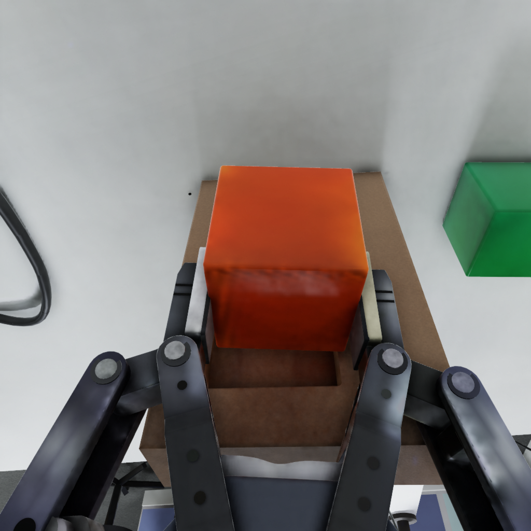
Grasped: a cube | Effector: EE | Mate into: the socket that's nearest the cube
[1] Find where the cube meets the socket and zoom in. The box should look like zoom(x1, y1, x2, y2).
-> zoom(180, 110, 470, 400)
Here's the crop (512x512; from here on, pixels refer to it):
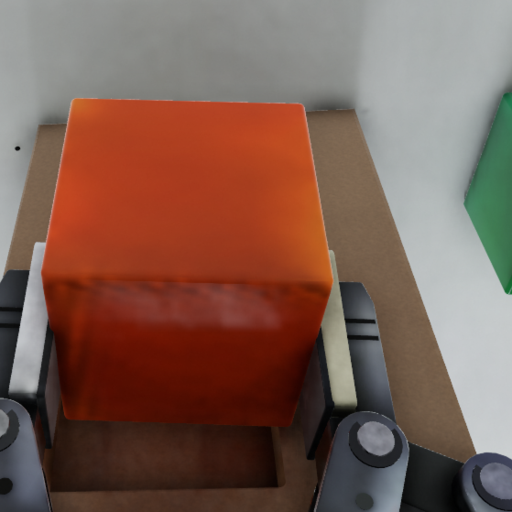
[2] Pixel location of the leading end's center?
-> (178,332)
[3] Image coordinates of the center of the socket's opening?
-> (159,387)
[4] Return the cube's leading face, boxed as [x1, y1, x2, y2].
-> [64, 252, 291, 429]
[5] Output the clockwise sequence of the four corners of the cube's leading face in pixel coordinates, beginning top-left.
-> (85,252), (274,258), (291,429), (64,421)
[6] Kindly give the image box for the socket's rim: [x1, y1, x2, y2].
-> [34, 302, 286, 492]
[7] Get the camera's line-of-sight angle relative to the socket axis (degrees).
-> 38 degrees
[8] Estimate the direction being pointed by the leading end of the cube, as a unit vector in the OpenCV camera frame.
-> [0.00, 0.66, 0.75]
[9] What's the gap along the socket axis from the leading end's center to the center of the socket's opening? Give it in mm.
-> 6.8 mm
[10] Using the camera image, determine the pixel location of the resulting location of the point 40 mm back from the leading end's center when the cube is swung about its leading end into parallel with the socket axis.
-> (170,199)
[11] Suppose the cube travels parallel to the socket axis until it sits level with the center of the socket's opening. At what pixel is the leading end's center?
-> (180,351)
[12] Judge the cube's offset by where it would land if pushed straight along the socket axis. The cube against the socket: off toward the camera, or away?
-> away
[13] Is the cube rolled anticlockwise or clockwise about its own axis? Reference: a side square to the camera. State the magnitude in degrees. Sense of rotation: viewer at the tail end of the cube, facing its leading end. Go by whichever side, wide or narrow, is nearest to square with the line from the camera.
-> anticlockwise, 2 degrees
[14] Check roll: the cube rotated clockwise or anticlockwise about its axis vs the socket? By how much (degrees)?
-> clockwise, 1 degree
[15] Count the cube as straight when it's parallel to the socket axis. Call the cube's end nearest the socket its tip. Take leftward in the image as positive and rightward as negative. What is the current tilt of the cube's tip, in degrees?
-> 4°
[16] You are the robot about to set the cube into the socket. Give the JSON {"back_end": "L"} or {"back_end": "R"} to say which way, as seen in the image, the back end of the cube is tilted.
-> {"back_end": "R"}
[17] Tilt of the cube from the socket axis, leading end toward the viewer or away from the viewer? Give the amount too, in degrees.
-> away, 6 degrees
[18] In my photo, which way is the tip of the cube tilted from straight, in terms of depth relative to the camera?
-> Away from the camera
